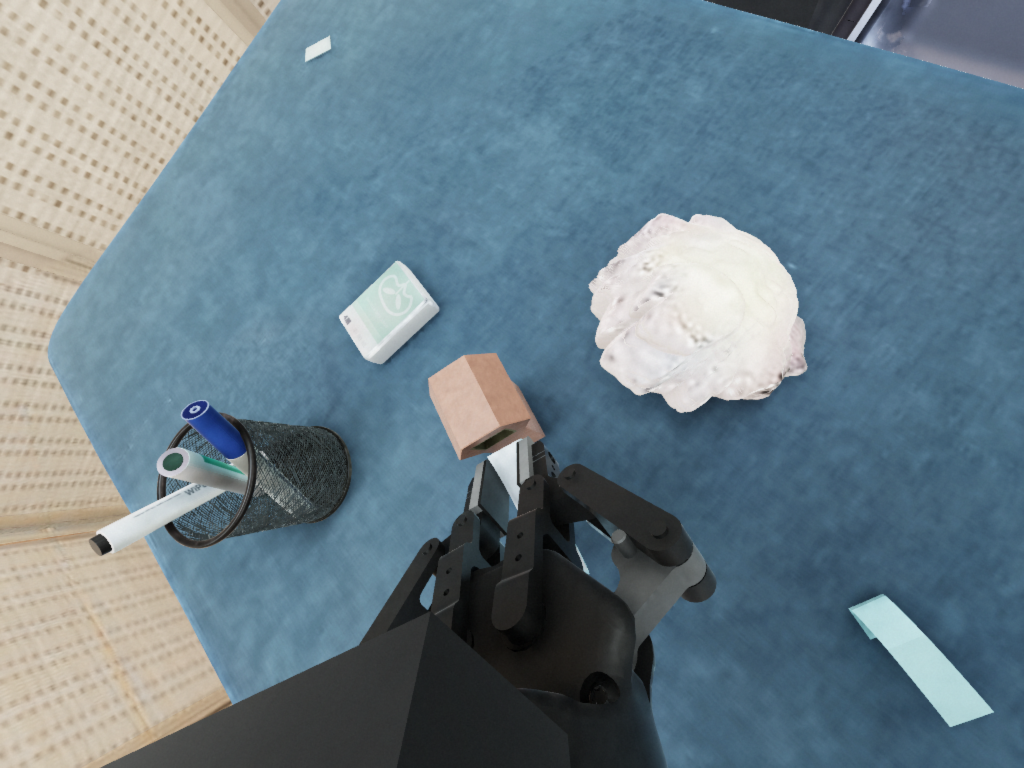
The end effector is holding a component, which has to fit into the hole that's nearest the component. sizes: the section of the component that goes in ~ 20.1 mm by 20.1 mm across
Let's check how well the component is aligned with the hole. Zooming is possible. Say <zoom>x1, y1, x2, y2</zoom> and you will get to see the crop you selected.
<zoom>450, 400, 550, 500</zoom>
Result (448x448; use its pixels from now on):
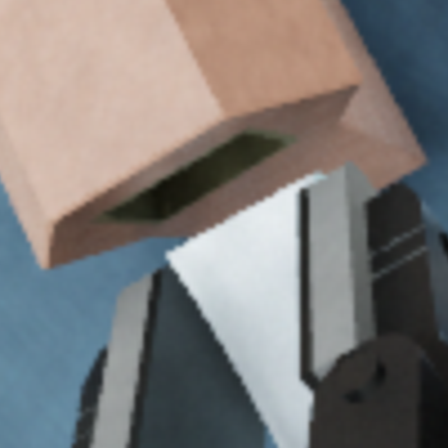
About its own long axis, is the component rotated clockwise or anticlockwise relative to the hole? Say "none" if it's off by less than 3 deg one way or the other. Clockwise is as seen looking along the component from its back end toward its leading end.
clockwise
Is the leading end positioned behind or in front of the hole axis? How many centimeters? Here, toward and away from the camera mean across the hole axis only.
Can't tell exactly from this view: probably between 0.80 cm in front and 0.40 cm behind. I'd look again from closer, or from another side.
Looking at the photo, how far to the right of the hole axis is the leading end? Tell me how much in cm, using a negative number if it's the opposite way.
0.40
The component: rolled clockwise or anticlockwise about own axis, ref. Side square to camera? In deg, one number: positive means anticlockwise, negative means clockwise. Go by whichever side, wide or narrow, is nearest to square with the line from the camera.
10
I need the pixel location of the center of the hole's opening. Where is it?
[200, 178]
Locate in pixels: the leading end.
[251, 207]
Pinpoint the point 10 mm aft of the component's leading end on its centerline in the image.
[287, 280]
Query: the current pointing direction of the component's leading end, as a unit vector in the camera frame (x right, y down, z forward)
[-0.44, -0.85, 0.29]
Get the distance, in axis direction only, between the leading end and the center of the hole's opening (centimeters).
0.65 cm
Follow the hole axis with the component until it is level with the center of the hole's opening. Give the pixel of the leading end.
[228, 161]
